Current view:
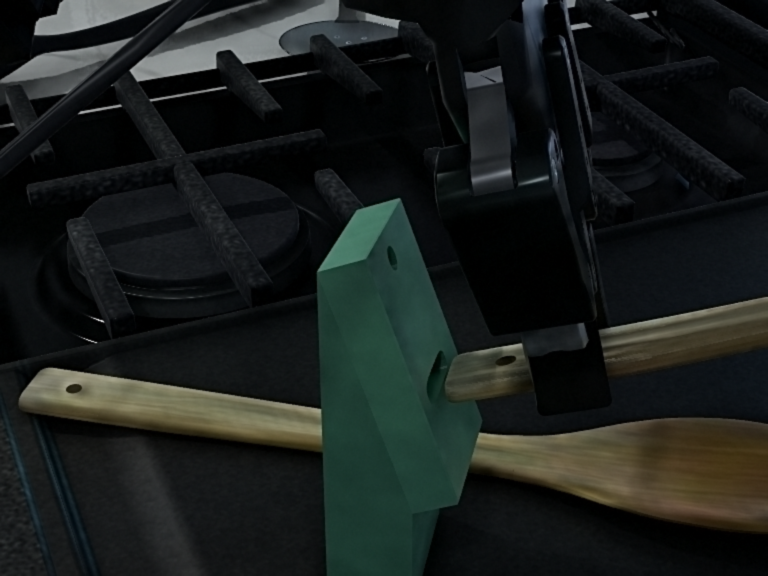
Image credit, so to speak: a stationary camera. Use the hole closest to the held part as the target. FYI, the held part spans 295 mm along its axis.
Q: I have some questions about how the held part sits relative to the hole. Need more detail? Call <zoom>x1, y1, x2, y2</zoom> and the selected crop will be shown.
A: <zoom>350, 206, 720, 576</zoom>
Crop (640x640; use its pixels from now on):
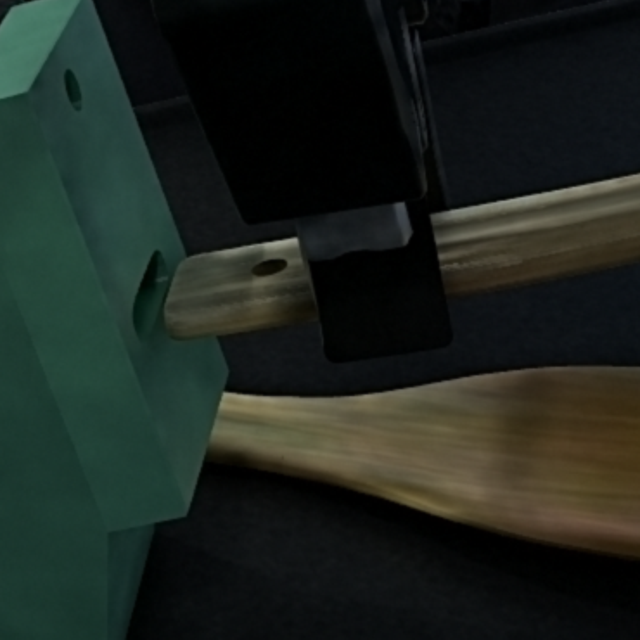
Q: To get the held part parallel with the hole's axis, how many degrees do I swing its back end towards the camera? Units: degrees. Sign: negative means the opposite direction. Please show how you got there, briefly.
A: If it were straight, the held part would be seen about 73° from end-on
It's seen about 74° from end-on
Its back end leans 74 - 73 = 1° further from the camera, so its leading end points nearer to the camera
Final answer: +1
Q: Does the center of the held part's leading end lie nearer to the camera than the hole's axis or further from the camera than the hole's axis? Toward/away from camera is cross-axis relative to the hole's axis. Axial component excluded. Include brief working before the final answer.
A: Leading end at [174, 299], hole at [150, 295]
Gap along the axis ≈ 2.7 mm
Pushed straight in, it lands at [160, 303]
Its miss has a component of 7.5 px further from the camera
Scale that way ≈ 1.7 px/mm
Offset = 7.5 / 1.7 = 4.4 mm
Final answer: Further
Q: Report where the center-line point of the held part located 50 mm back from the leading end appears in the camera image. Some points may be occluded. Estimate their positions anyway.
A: [457, 236]
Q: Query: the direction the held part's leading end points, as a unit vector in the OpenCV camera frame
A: [-0.93, 0.23, 0.30]
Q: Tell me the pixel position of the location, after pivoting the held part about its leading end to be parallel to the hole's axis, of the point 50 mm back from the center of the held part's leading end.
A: [455, 234]
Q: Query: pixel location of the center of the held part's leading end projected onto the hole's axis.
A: [165, 291]
